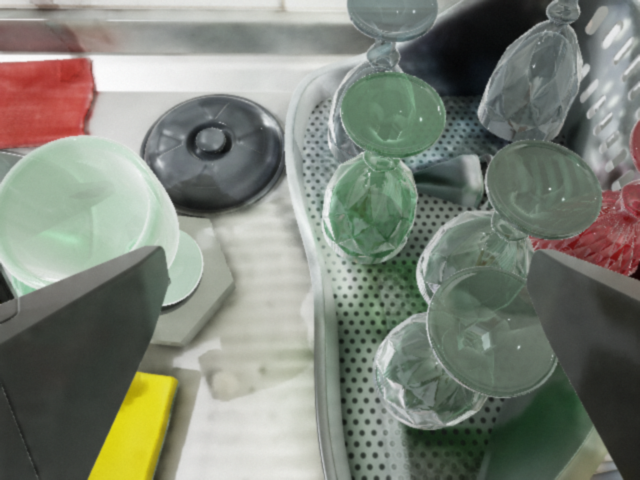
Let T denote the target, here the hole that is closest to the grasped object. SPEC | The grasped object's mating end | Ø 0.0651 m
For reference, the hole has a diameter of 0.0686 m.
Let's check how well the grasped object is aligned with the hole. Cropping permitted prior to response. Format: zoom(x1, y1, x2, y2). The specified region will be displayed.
zoom(30, 130, 330, 430)
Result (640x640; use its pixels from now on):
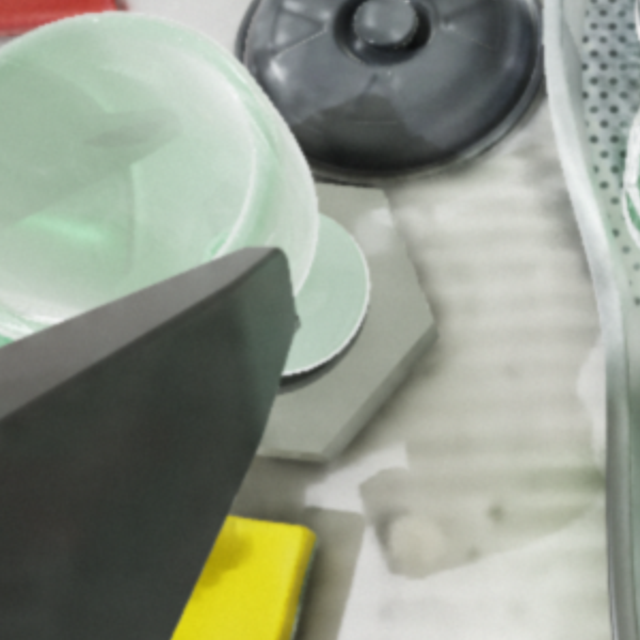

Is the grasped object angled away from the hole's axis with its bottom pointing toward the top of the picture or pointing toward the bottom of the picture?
Up

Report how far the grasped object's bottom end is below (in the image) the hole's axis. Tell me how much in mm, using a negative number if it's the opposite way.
-3.3

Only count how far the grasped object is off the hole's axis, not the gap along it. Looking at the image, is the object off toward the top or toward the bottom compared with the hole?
It's off toward the top of the image.

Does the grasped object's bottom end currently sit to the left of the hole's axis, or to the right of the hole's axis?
Right

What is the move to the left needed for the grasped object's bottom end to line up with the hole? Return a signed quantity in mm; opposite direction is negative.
6.0

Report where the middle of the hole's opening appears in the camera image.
(272, 304)

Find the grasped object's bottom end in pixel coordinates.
(284, 290)

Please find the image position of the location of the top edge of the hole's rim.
(285, 225)

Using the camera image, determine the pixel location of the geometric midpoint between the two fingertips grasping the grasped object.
(234, 211)

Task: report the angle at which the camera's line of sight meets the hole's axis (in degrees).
28

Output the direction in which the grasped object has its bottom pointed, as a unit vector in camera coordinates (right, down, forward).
[-0.04, 0.24, 0.97]

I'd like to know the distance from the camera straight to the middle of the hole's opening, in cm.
40.3 cm

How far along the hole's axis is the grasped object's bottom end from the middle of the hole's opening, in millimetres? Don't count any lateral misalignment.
6.6 mm

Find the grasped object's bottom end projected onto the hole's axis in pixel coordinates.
(267, 298)

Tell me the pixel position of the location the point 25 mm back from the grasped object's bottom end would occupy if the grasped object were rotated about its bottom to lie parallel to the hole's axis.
(264, 265)

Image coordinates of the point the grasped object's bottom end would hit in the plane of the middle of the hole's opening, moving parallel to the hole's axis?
(289, 296)
